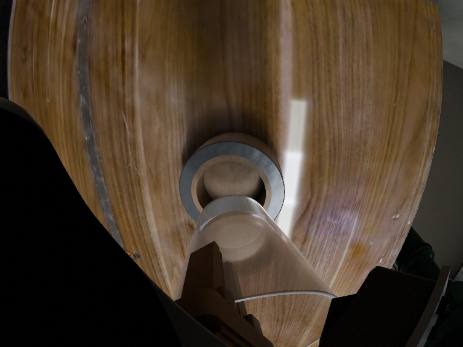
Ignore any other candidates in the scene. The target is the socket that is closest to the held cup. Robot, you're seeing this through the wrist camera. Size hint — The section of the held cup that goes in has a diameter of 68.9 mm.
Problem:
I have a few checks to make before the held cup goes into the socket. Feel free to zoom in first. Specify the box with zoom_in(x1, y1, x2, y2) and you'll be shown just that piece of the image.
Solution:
zoom_in(100, 70, 370, 340)
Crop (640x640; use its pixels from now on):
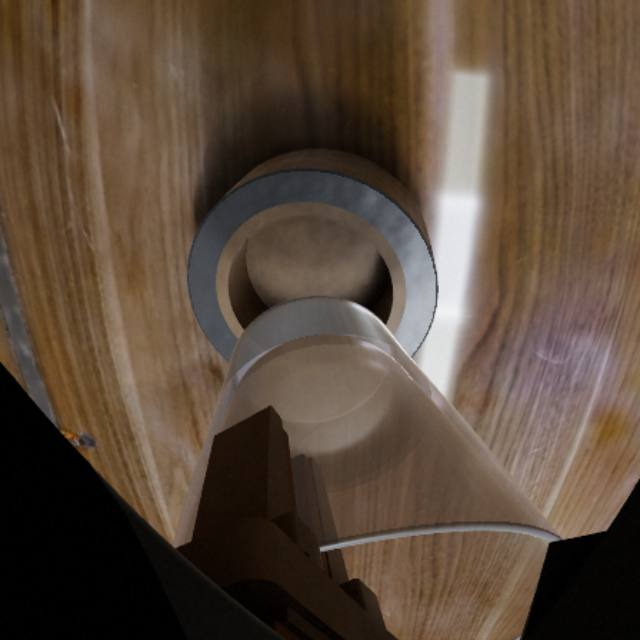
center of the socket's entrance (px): [309, 295]
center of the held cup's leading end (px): [313, 365]
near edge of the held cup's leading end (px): [332, 294]
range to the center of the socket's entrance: 21.9 cm
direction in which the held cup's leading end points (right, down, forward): [-0.11, -0.40, 0.91]
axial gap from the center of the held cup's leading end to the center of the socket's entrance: 40.0 mm
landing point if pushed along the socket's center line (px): [325, 312]
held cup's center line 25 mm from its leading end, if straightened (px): [303, 408]
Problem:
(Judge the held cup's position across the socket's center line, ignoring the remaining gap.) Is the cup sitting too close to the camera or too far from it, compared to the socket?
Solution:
Too far
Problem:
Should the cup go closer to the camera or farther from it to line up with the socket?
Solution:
Closer
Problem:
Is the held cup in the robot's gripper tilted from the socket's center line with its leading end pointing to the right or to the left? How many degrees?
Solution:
14 degrees left
